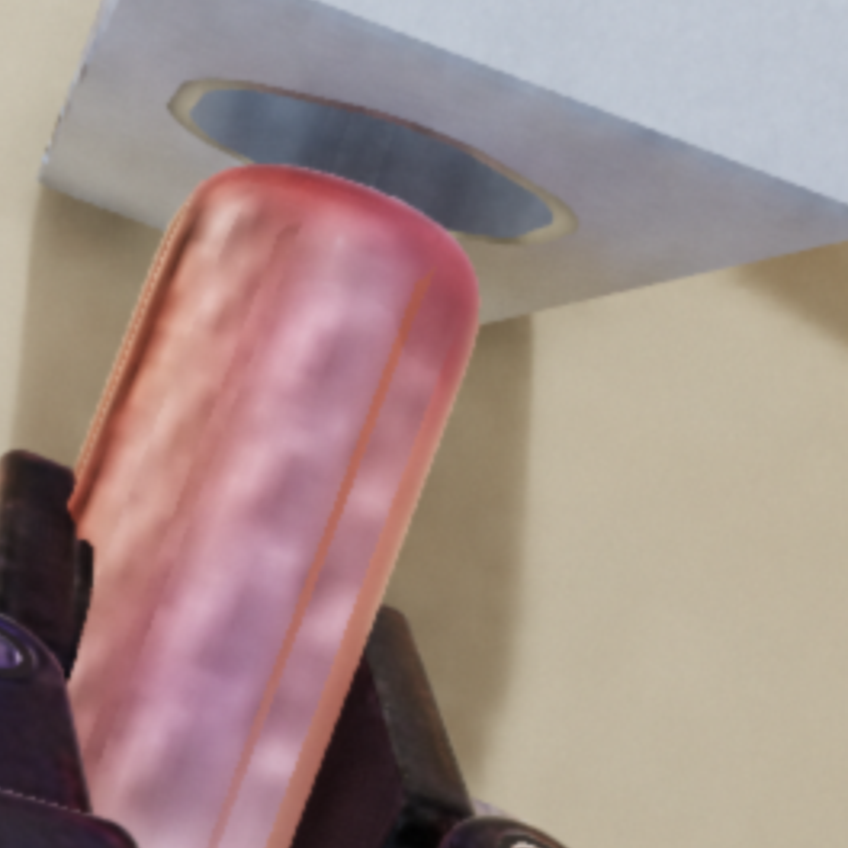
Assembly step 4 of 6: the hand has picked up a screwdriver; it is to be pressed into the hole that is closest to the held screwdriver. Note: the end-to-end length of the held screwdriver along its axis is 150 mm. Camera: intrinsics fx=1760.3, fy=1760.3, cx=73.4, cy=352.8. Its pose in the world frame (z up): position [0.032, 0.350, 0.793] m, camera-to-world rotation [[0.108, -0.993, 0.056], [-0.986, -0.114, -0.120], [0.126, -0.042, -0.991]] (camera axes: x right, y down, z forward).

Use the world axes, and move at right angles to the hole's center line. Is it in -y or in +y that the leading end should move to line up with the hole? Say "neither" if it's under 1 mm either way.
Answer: -y
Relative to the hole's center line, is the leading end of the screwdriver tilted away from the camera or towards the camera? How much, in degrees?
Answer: Towards, 0.8 deg
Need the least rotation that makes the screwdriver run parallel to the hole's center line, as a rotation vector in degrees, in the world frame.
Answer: [0, 1, 1]
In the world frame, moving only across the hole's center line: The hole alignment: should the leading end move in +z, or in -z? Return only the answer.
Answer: -z
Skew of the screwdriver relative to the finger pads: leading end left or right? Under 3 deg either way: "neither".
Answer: neither
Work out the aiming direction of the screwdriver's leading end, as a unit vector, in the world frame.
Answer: [0.97, -0.25, 0.02]
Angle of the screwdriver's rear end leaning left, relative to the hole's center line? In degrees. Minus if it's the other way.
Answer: +1.1
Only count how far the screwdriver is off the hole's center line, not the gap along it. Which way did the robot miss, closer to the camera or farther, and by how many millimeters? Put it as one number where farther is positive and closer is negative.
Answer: -3.9 mm
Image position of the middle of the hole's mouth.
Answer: [366, 167]
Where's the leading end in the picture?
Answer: [352, 192]
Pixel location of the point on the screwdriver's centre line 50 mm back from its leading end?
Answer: [153, 728]
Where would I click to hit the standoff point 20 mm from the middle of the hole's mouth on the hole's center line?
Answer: [293, 374]
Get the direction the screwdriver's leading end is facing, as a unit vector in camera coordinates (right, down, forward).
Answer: [0.36, -0.93, 0.07]
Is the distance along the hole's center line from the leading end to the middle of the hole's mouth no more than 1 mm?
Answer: No
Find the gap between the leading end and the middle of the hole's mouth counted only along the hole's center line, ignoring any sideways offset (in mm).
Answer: 3.4 mm
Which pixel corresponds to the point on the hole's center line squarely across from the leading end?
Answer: [354, 202]
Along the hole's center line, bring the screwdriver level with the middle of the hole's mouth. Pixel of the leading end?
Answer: [365, 155]
